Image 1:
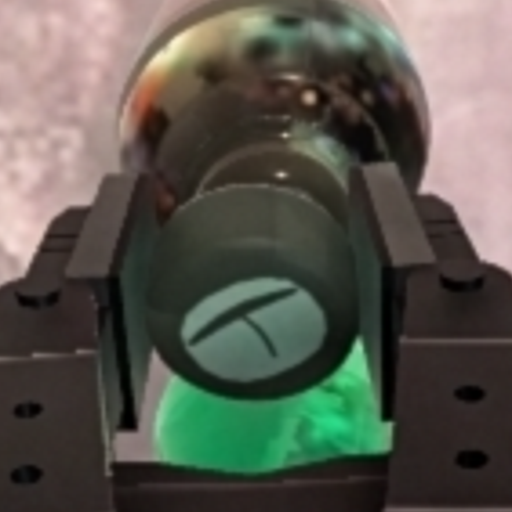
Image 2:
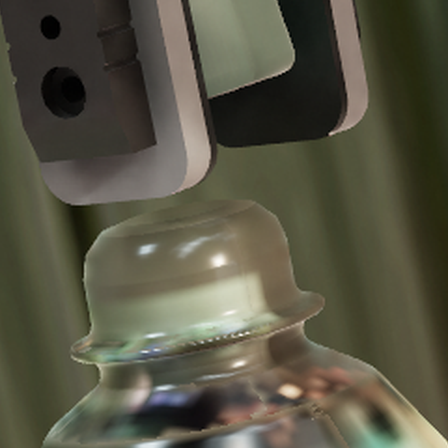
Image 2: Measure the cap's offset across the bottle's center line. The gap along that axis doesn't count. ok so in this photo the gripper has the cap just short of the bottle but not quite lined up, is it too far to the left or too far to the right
too far to the right
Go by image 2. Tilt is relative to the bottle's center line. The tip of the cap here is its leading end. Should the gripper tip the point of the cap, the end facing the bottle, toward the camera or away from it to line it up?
Away from it
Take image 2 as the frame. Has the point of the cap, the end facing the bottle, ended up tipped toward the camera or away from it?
Toward the camera
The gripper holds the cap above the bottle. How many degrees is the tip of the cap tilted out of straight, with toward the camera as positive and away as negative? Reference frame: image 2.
+4.9°
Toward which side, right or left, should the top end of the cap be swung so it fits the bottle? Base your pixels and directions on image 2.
right
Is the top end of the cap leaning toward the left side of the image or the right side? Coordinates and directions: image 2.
Left side
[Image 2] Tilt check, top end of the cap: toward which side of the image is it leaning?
Left
